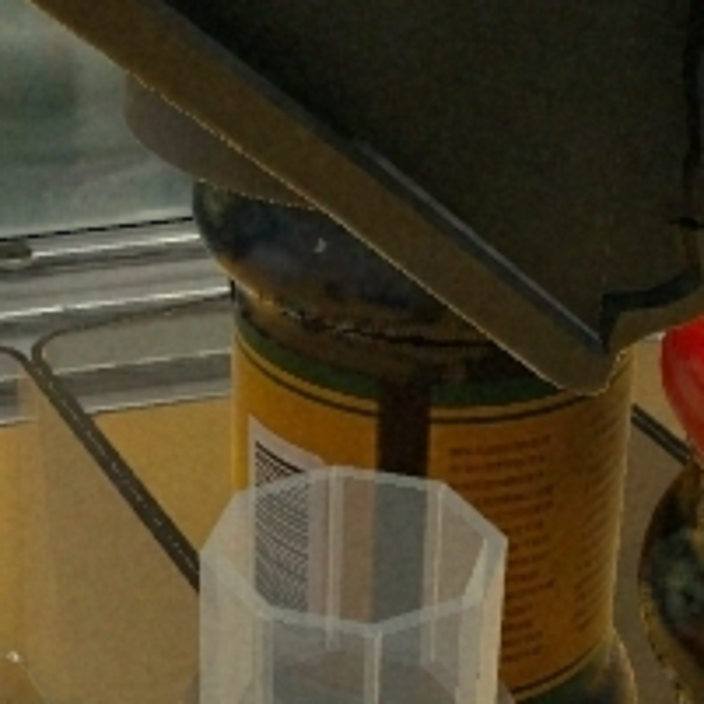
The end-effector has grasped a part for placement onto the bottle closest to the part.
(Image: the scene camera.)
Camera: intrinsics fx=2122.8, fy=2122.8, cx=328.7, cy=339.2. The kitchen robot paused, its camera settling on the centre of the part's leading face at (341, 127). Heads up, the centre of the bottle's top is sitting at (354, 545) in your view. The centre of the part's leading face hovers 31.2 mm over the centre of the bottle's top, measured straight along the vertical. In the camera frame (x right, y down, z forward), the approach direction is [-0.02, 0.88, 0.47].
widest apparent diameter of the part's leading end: 439 px
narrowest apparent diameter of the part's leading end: 161 px
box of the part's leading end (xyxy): [122, 51, 560, 217]
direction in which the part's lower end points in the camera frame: [-0.09, 0.89, 0.45]
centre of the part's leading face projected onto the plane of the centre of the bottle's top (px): (331, 549)

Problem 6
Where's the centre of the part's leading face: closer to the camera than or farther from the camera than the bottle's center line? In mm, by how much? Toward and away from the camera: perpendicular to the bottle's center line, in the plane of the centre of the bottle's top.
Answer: closer, 0.6 mm

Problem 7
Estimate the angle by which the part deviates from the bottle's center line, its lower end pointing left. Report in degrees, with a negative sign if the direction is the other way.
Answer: 4.1

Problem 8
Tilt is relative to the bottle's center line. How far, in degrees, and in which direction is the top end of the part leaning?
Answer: 4.1° to the right
